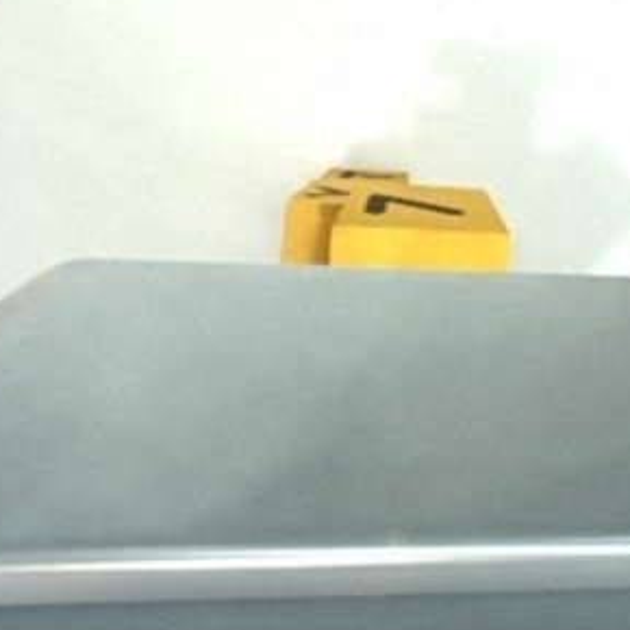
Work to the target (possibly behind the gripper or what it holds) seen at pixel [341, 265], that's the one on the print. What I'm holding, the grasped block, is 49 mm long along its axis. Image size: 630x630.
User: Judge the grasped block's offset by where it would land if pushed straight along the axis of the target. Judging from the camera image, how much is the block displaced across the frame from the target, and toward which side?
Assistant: 28.1 mm toward the right
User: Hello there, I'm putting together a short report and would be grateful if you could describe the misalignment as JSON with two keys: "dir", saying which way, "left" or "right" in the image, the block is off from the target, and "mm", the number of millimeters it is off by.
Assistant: {"dir": "right", "mm": 28.1}
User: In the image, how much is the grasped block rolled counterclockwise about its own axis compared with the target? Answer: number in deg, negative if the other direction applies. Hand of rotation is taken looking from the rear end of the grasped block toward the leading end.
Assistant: 1
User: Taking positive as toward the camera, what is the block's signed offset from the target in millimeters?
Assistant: +16.5 mm
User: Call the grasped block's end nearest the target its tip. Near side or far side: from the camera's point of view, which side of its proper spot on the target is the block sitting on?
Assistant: Near side
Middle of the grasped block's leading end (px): (416, 249)
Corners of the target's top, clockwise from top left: (286, 200), (407, 208), (395, 329), (272, 324)
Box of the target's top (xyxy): [272, 200, 407, 329]
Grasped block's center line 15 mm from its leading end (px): (416, 266)
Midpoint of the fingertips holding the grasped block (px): (417, 266)
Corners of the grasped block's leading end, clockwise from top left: (356, 181), (485, 188), (475, 316), (346, 311)
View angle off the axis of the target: 21°
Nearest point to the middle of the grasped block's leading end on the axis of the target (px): (334, 282)
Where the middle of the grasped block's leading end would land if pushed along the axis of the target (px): (416, 235)
